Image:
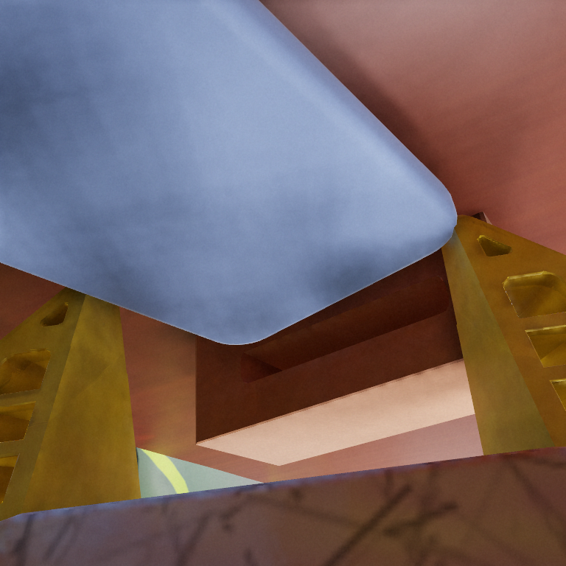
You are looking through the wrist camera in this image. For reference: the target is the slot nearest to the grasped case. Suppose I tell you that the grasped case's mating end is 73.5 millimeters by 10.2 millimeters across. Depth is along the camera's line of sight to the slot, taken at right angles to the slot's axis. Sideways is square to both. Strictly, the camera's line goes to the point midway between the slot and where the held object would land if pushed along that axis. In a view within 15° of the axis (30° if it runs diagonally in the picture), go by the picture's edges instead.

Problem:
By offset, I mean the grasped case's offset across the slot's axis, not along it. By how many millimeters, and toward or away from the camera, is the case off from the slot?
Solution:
14 mm toward the camera.
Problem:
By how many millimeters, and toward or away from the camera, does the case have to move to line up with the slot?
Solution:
14 mm away from the camera.
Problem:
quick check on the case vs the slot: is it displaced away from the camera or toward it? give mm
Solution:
toward the camera, 14 mm
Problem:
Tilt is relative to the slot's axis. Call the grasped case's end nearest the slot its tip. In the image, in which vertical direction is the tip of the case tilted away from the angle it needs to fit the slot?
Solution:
Up
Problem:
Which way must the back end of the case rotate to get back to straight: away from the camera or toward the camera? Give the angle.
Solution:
Toward the camera, 3°
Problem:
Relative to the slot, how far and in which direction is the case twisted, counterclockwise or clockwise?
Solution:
It's twisted 2° counterclockwise.
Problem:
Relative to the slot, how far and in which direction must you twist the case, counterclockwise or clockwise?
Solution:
Twist it 2° clockwise.
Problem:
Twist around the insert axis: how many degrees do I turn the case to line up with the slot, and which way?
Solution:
2°, clockwise
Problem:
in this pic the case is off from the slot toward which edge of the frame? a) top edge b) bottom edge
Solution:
a
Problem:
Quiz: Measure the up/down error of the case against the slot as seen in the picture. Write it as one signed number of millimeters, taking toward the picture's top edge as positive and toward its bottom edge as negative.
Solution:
+12 mm
